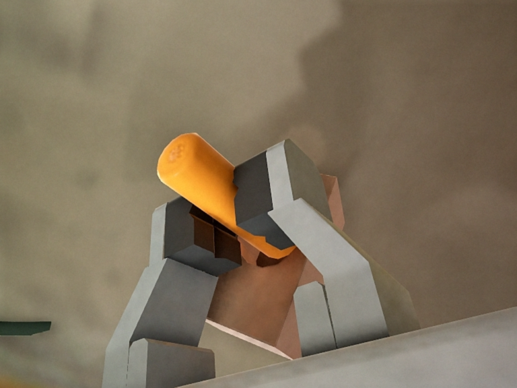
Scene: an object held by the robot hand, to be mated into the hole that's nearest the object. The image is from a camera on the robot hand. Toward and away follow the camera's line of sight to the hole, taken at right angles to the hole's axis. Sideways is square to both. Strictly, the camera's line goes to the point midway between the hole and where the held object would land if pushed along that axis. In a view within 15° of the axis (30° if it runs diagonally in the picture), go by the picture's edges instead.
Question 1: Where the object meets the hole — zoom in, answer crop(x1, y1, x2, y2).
crop(150, 100, 370, 320)
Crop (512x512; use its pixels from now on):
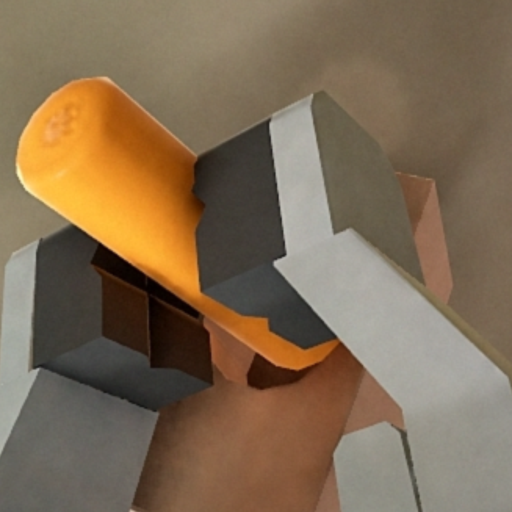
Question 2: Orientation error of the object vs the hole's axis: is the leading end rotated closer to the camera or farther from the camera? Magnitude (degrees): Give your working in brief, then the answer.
Leading end at [311, 325]
30 mm back along its center line: [151, 199]
If it were straight, that would be at [245, 203]
The difference has a component of 64.3 px farther from the camera
At about 8.24 px/mm, that's 64.3 / 8.24 = 7.8 mm
Its back end leans asin(7.8 / 30) = 15° that way, so its leading end points closer to the camera
Answer: 15° closer
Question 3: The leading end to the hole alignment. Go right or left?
Left
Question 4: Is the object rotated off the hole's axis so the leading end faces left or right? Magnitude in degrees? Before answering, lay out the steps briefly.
Leading end at [311, 325]
30 mm back along its center line: [151, 199]
If it were straight, that would be at [245, 203]
The difference has a component of 80.5 px left
At about 10.2 px/mm, that's 80.5 / 10.2 = 7.9 mm
Its back end leans asin(7.9 / 30) = 15° that way, so its leading end points right
Answer: 15° right
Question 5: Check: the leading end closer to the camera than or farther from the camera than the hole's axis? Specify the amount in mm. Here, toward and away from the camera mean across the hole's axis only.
4.6 mm closer
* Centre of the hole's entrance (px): [269, 321]
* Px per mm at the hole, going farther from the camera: 7.0
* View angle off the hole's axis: 27°
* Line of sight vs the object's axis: 43°
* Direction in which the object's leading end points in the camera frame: [0.58, 0.50, 0.64]
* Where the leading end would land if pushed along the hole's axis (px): [315, 333]
